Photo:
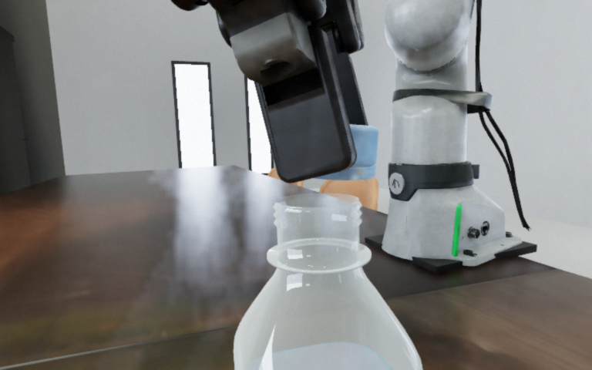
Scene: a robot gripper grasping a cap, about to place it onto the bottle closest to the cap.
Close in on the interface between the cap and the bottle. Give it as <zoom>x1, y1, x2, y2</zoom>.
<zoom>220, 60, 430, 270</zoom>
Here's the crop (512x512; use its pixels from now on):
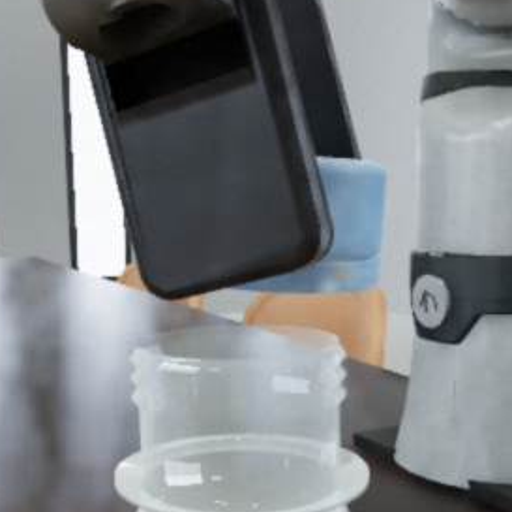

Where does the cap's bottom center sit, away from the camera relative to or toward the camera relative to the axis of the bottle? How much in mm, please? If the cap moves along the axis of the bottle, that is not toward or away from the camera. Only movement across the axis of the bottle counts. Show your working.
Bottom at (258, 275), bottle at (237, 345)
Gap along the axis ≈ 7.9 mm
Pushed straight on, it lands at (260, 335)
Its miss has a component of 9.5 px away from the camera
Scale that way ≈ 1.29 px/mm
Offset = 9.5 / 1.29 = 7.4 mm
Answer: 7.4 mm away

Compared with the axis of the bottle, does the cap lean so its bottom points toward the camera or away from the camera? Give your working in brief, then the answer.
If it were straight, the cap would be seen about 84° from end-on
It's seen about 83° from end-on
Its top leans 84 - 83 = 1° toward the camera, so its bottom points away from the camera
Answer: Away

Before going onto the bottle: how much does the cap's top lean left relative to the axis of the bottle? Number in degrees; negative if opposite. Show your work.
Bottom at (258, 275)
10 mm back along its center line: (264, 199)
If it were straight, that would be at (257, 199)
The difference has a component of 7.6 px right
At about 7.68 px/mm, that's 7.6 / 7.68 = 1.0 mm
Its top leans asin(1.0 / 10) = 6° that way, so its bottom points left
Answer: -6

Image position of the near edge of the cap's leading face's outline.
(260, 292)

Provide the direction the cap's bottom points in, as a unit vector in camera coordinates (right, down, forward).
[-0.06, 0.99, 0.16]

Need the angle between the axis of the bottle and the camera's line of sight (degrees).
80
